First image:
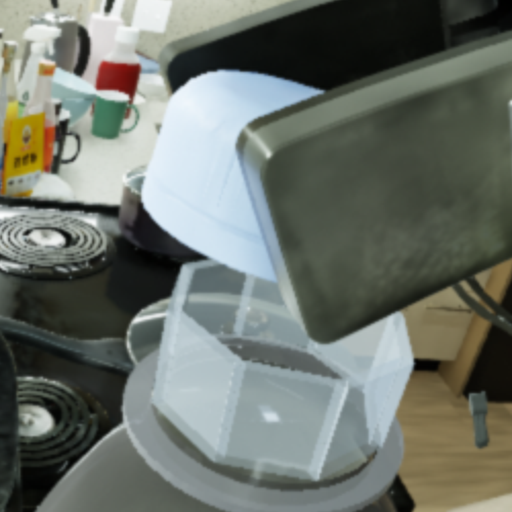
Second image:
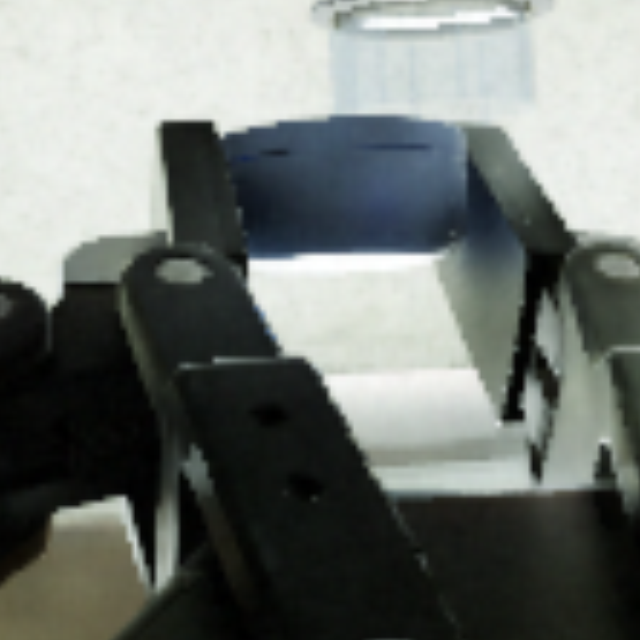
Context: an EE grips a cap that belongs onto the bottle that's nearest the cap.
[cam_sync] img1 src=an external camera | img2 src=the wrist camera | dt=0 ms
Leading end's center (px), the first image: [275, 227]
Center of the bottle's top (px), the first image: [293, 310]
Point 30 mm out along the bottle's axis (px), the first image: [381, 25]
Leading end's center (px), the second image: [335, 140]
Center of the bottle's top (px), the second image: [437, 115]
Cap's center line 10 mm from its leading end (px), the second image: [339, 221]
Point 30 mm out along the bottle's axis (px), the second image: [445, 354]
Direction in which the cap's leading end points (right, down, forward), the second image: [-0.02, -0.99, 0.17]
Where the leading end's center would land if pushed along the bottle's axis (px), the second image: [334, 114]
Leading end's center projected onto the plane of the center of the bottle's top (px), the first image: [268, 251]

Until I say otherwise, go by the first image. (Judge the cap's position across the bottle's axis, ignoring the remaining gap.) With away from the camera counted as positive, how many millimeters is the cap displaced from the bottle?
13 mm

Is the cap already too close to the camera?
No

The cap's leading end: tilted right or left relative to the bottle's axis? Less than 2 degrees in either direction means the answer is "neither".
Left

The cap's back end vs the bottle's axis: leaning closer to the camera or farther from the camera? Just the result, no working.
Farther

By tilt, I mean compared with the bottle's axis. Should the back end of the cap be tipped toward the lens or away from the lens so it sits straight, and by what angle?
Toward the lens, 2°

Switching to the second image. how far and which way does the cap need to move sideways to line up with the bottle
13 mm right

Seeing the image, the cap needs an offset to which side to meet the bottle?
The right
